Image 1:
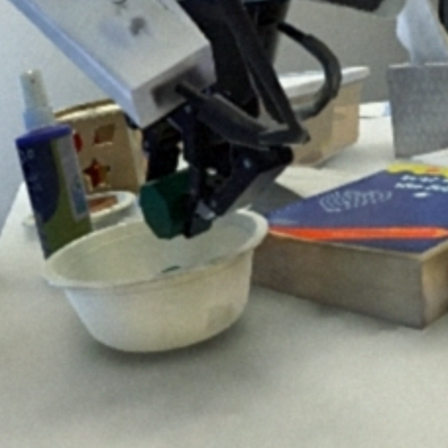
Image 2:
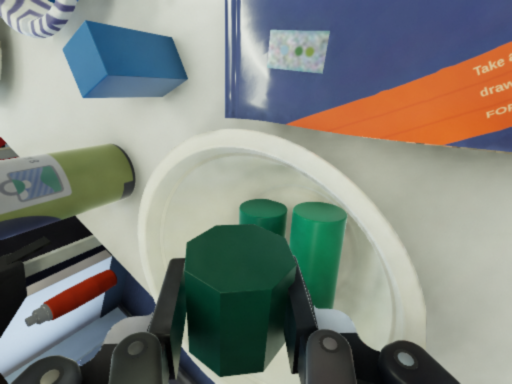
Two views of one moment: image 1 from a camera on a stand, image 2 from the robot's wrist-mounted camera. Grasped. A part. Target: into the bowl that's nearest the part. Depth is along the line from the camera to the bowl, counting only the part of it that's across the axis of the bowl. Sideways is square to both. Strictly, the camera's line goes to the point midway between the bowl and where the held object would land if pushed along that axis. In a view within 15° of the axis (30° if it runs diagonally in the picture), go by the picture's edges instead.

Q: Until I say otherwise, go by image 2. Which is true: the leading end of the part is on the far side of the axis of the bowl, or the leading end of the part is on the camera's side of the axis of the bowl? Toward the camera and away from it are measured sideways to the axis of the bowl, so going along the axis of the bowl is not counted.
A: camera's side

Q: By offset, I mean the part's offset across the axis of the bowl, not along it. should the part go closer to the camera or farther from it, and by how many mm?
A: farther from the camera, 25 mm

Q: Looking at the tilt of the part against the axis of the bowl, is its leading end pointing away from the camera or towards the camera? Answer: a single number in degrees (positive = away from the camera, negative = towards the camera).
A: -6

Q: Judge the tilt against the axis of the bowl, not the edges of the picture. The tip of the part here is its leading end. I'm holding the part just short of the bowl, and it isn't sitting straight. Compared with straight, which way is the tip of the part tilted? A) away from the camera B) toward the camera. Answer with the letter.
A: B

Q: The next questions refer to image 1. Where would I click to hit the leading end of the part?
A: [187, 228]

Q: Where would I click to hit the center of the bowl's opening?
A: [153, 242]

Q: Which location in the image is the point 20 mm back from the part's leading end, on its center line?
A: [179, 200]

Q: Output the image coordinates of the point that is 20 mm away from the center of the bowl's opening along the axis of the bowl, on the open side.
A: [147, 213]

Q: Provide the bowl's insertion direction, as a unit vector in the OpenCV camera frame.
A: [0.17, 0.90, 0.41]

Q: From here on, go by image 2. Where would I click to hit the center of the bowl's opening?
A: [244, 291]

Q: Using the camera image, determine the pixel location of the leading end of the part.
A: [265, 269]

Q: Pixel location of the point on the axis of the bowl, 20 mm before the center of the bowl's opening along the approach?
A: [218, 315]

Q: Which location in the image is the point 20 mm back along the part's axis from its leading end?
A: [236, 296]

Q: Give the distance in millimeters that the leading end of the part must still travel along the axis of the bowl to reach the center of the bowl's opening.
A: 5 mm

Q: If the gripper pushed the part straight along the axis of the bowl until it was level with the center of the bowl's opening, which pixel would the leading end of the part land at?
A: [271, 264]

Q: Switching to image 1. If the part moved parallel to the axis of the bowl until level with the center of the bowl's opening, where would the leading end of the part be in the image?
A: [189, 235]
